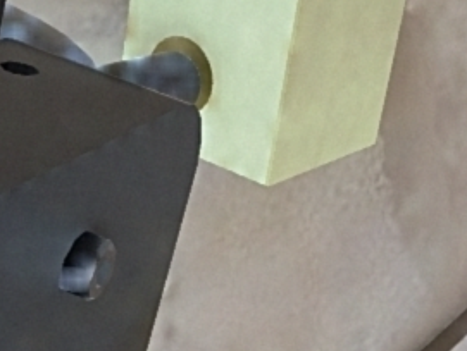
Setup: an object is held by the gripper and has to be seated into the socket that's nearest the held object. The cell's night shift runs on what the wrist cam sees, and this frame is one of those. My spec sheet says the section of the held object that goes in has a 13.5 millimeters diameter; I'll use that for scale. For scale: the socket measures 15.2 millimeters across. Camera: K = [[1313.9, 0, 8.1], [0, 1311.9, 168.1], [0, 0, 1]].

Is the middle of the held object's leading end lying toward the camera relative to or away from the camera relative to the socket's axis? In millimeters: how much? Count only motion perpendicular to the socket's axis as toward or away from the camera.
away, 0.3 mm

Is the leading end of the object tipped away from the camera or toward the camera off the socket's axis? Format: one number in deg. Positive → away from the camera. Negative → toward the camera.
9.3

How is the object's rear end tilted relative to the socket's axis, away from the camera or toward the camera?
toward

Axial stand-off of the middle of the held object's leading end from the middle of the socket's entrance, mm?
1.5 mm

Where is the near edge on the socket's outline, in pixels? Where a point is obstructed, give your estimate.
(211,67)

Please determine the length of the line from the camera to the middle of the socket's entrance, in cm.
24.8 cm

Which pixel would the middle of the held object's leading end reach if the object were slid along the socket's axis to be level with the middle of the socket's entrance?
(179,80)

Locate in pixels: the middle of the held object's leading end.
(174,81)

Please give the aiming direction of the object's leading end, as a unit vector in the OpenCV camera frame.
[0.59, -0.22, 0.78]

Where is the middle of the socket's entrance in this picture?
(179,76)

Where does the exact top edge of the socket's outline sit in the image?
(169,36)

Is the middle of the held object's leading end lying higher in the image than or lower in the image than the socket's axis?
lower

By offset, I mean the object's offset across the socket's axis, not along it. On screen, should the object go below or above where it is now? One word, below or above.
above
